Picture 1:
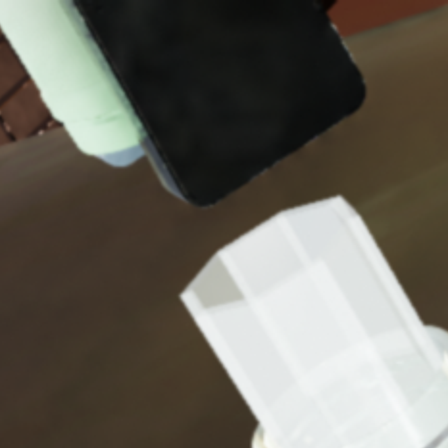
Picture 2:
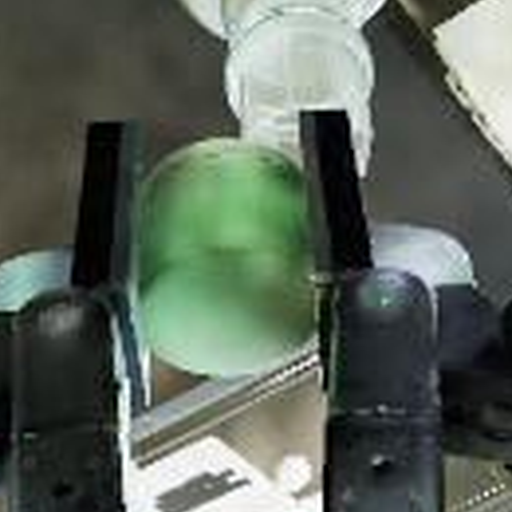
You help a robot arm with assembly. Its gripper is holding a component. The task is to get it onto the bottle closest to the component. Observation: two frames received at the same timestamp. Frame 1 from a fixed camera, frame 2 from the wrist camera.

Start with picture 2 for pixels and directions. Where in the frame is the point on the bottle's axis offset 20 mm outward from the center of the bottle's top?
[315, 238]
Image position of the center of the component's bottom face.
[225, 205]
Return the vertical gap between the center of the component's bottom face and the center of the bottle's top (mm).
16 mm
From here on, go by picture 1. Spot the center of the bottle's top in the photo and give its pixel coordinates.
[268, 255]
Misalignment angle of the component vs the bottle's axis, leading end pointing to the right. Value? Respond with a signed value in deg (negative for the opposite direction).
0
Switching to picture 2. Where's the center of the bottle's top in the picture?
[306, 152]
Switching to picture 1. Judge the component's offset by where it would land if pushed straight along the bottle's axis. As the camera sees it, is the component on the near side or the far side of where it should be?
the far side
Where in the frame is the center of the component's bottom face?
[183, 86]
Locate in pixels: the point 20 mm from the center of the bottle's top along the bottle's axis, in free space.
[166, 89]
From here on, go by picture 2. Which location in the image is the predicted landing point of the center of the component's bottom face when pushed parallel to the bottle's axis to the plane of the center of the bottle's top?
[223, 138]
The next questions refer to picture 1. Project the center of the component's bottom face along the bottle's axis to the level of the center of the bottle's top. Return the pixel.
[260, 213]
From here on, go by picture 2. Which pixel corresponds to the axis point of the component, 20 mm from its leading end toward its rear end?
[227, 302]
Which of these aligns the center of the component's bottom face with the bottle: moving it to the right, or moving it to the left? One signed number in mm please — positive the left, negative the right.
-12
